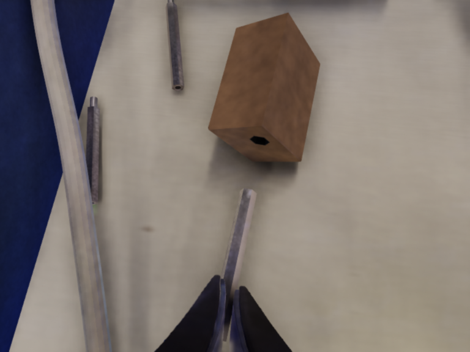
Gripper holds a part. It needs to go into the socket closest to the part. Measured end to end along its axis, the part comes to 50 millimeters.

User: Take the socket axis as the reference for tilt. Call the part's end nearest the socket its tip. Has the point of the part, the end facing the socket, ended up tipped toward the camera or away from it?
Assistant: Away from it

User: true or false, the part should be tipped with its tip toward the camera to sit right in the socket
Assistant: true

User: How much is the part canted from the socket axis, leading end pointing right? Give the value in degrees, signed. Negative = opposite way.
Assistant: -1

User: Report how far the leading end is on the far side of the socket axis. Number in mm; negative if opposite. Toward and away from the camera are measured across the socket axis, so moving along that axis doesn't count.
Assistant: 0.5

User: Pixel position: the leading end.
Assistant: (248, 192)

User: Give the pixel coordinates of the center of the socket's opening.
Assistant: (259, 140)

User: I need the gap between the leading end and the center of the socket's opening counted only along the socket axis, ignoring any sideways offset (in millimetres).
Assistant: 18.1 mm

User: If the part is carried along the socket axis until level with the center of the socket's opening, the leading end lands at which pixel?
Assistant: (260, 141)

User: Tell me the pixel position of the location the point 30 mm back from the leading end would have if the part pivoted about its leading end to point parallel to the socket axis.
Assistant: (226, 286)
